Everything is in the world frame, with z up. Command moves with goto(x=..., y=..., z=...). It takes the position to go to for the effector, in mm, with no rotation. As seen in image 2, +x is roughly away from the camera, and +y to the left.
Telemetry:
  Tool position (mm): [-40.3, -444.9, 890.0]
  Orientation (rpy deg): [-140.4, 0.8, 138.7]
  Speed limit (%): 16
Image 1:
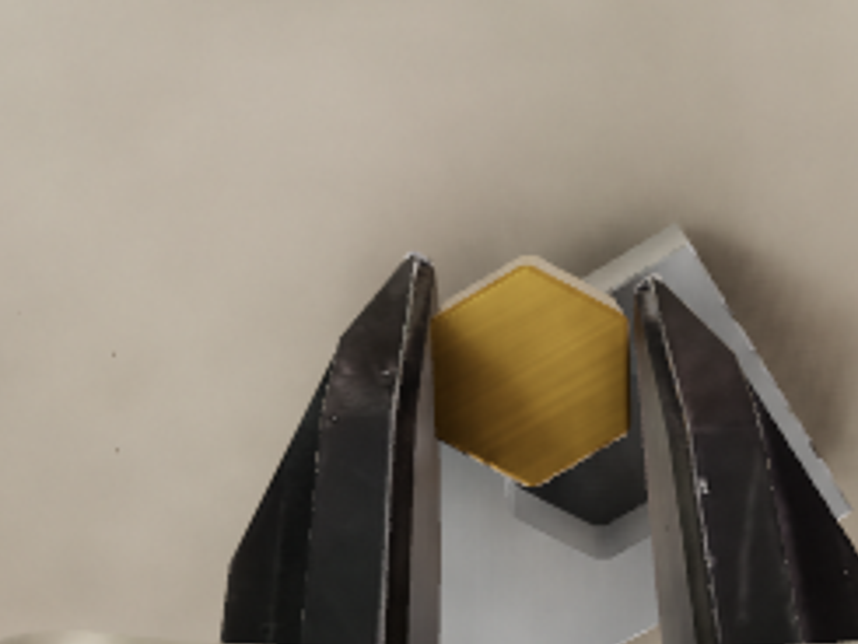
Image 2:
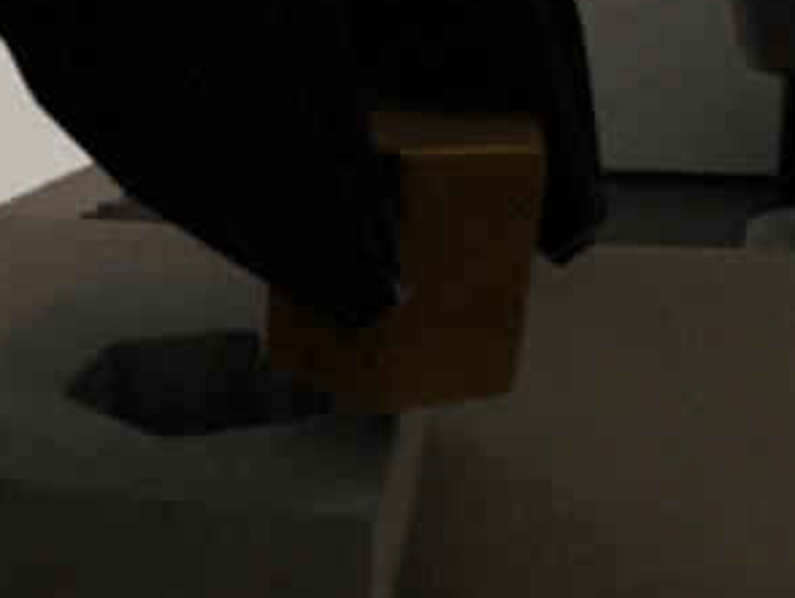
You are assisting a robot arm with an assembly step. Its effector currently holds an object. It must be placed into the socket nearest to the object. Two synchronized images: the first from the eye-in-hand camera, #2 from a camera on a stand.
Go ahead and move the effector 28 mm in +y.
goto(x=-40.3, y=-416.9, z=890.0)
